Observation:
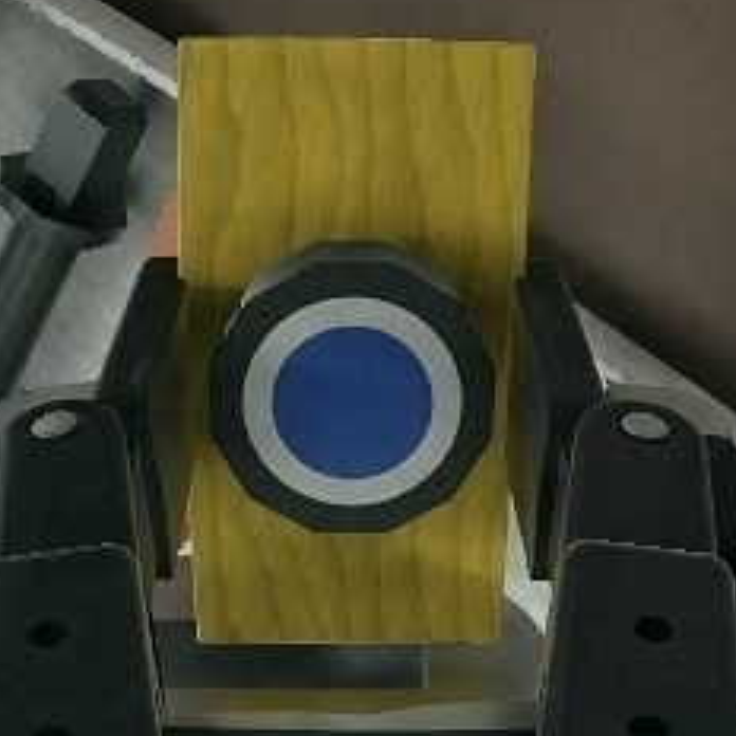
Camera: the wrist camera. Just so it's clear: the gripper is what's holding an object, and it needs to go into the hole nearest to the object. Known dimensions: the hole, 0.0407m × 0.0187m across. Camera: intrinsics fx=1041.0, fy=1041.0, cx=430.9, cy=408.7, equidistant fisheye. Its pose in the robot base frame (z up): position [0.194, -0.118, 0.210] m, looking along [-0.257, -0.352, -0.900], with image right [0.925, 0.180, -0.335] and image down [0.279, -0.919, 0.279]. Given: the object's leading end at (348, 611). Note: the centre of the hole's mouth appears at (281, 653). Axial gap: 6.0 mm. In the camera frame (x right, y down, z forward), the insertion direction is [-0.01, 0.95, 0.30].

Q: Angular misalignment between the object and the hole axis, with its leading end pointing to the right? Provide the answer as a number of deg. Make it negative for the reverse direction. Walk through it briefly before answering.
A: Leading end at (348, 611)
50 mm back along its center line: (351, 252)
If it were straight, that would be at (342, 250)
The difference has a component of 8.7 px to the right
At about 8.1 px/mm, that's 8.7 / 8.1 = 1.1 mm
Its tail end leans asin(1.1 / 50) = 1° that way, so its leading end points to the left
Final answer: -1
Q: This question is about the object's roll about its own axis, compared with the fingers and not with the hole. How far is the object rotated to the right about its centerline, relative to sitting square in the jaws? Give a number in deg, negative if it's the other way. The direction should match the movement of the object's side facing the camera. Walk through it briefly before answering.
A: Across its leading end, its midline runs from (204, 610) to (490, 609)
Square in the fingers, that would run from (205, 609) to (491, 611)
So it's rolled about 1° to the right
Final answer: 1
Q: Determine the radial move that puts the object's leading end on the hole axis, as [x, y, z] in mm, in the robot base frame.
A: [-8.1, -1.5, 4.9]
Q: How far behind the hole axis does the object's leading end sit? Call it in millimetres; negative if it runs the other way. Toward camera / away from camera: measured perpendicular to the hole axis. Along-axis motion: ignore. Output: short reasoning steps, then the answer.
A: Leading end at (348, 611), hole at (281, 653)
Gap along the axis ≈ 6.0 mm
Pushed straight in, it lands at (349, 648)
Its miss has a component of 2.6 px away from the viewer
Scale that way ≈ 3.59 px/mm
Offset = 2.6 / 3.59 = 0.7 mm
Final answer: 0.7
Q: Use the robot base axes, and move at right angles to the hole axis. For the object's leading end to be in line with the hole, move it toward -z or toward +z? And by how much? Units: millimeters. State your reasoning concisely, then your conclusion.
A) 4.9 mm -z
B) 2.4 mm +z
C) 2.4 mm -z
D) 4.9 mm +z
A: Move to the right ≈ -9.5 mm, along [0.88, 0.16, -0.45]
Move away from the viewer ≈ -0.7 mm, along [-0.44, -0.08, -0.89]
z: -9.5 × -0.45 + -0.7 × -0.89 = 4.9 mm
Final answer: D
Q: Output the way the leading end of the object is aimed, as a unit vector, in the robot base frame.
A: [0.15, -0.99, -0.01]
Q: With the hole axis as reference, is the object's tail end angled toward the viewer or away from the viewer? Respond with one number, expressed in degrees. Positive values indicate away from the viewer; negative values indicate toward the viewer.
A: -1
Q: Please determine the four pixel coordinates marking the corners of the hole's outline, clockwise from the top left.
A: (153, 619), (424, 621), (429, 689), (126, 685)
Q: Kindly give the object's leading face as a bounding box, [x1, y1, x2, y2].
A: [197, 579, 500, 644]
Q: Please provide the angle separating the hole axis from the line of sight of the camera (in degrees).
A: 59
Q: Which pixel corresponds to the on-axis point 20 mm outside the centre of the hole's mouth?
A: (274, 524)
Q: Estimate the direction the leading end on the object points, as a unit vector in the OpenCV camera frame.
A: [-0.03, 0.95, 0.32]
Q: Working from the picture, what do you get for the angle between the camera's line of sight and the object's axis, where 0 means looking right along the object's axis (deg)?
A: 60
